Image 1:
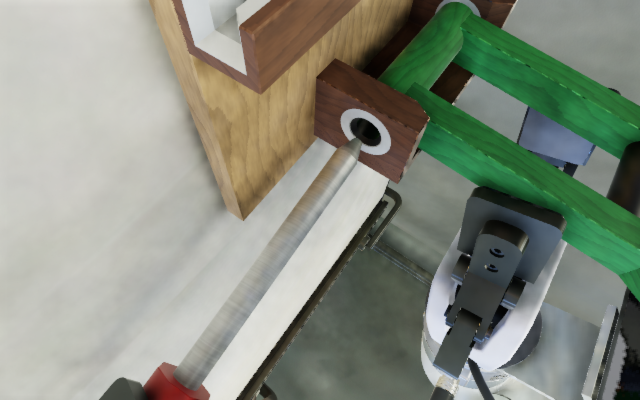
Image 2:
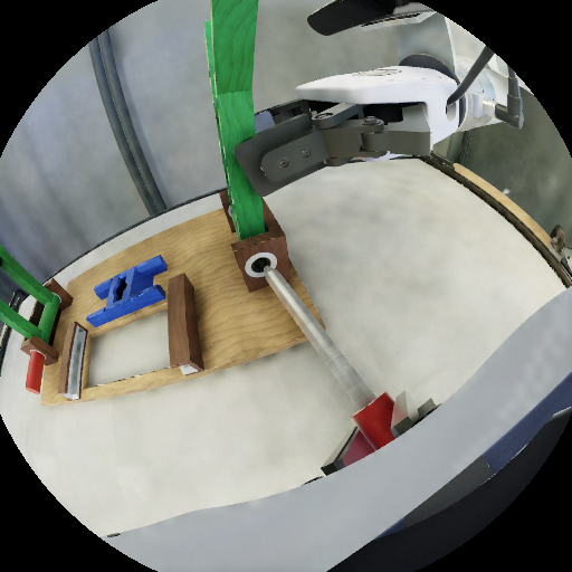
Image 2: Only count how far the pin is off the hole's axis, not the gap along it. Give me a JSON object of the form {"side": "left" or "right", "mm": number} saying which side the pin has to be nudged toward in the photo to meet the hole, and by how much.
{"side": "left", "mm": 2.5}

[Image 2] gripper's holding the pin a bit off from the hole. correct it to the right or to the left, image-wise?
to the left

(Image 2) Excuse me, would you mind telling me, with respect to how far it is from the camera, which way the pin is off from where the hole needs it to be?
Too far from the camera

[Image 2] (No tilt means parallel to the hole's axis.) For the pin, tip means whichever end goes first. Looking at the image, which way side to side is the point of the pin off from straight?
Left

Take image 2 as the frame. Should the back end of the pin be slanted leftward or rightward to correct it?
It should be slanted leftward.
